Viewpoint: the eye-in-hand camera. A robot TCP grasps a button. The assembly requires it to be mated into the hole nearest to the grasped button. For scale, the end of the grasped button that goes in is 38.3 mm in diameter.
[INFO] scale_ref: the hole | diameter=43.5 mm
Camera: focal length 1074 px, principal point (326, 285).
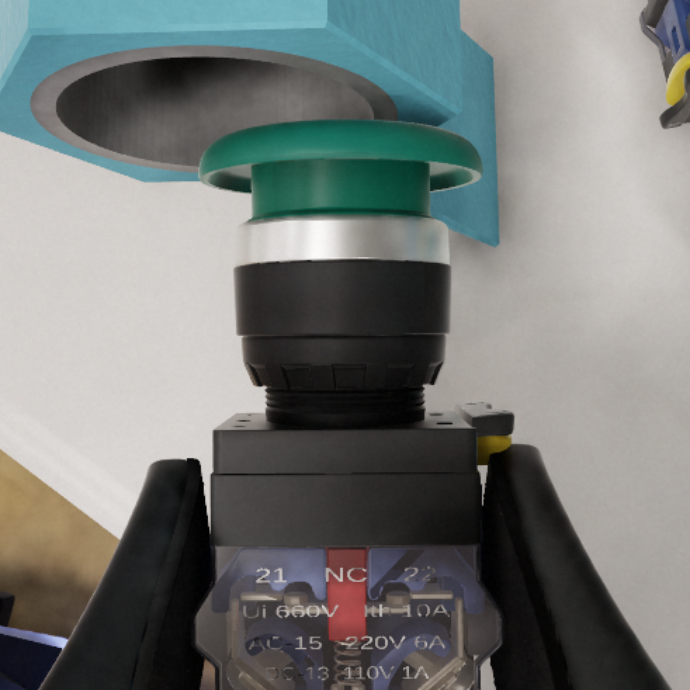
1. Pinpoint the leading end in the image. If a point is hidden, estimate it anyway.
(339, 137)
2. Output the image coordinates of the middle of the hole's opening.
(217, 120)
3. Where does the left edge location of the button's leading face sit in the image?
(210, 137)
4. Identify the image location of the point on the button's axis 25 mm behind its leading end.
(341, 321)
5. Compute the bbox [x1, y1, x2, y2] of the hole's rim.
[56, 57, 373, 167]
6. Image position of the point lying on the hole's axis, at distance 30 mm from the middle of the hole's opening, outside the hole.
(213, 333)
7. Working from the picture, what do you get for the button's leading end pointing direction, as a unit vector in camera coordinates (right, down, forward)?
[-0.01, -1.00, 0.04]
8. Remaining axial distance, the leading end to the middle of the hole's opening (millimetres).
3.5 mm
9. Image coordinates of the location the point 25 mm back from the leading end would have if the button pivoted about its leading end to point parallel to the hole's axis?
(340, 319)
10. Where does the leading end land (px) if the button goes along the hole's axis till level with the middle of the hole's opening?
(339, 112)
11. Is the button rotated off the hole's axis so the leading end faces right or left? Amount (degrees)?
left, 0.9°
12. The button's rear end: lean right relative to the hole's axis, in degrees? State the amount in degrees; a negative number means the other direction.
+0.9
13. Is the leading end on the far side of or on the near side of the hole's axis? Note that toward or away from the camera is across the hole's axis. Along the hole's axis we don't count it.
near side
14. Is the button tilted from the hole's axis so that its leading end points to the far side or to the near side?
near side
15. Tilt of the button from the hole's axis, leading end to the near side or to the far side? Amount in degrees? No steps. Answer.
near side, 8.9°
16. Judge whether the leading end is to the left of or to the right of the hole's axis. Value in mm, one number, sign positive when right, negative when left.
+16.8
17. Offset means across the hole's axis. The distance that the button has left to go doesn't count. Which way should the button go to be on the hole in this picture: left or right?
left
